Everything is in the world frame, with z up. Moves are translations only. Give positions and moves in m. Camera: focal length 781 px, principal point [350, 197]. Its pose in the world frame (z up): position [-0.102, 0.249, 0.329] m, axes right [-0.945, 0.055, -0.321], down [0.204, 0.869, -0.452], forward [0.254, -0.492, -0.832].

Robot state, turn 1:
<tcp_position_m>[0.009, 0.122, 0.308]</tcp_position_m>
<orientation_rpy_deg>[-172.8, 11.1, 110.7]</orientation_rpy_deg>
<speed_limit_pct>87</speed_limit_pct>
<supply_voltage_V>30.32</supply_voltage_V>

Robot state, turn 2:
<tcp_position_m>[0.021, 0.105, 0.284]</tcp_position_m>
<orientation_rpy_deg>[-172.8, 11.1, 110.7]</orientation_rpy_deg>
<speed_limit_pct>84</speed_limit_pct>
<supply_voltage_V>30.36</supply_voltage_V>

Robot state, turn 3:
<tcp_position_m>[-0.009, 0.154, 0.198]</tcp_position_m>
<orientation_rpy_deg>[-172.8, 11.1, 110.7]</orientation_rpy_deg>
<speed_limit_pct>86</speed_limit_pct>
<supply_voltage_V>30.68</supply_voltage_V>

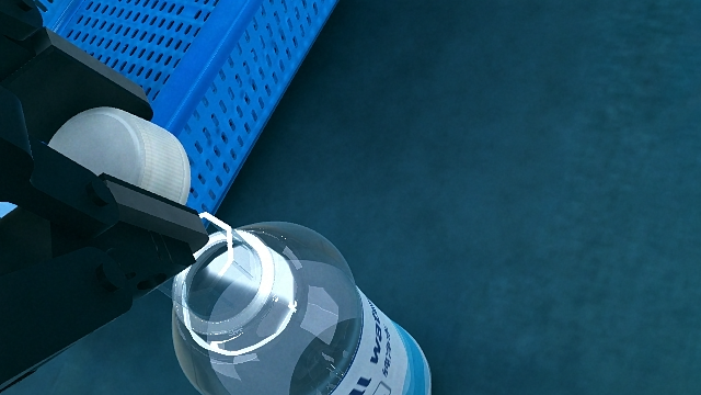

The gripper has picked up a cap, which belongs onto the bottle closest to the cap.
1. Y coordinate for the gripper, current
0.154 m

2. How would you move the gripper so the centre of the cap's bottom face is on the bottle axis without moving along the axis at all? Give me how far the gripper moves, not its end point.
[0.000, 0.005, 0.000]

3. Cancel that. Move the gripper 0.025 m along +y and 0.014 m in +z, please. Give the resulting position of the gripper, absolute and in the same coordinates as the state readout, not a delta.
[-0.009, 0.179, 0.212]
